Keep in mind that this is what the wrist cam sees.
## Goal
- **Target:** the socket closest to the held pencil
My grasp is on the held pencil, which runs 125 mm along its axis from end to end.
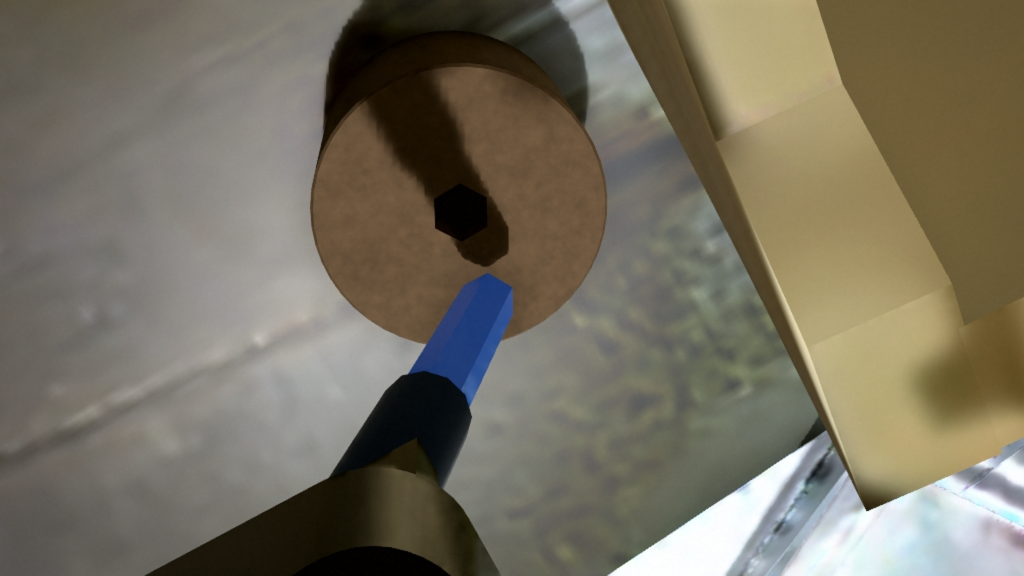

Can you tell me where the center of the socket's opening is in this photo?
(460, 212)
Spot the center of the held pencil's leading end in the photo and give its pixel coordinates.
(488, 299)
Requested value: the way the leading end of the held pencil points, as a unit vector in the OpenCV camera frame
[0.16, -0.32, 0.94]
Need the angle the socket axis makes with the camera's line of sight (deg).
18°
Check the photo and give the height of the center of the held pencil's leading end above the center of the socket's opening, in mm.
14 mm
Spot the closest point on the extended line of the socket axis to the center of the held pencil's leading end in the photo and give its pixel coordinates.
(466, 239)
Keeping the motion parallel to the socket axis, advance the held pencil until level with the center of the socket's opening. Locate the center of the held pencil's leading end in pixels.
(481, 269)
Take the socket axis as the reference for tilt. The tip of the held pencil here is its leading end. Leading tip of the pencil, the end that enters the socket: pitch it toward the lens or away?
Toward the lens
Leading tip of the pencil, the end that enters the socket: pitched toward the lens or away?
Away
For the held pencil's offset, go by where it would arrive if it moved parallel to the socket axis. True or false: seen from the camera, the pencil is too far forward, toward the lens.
False
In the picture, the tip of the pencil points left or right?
right
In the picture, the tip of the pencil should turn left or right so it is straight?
left
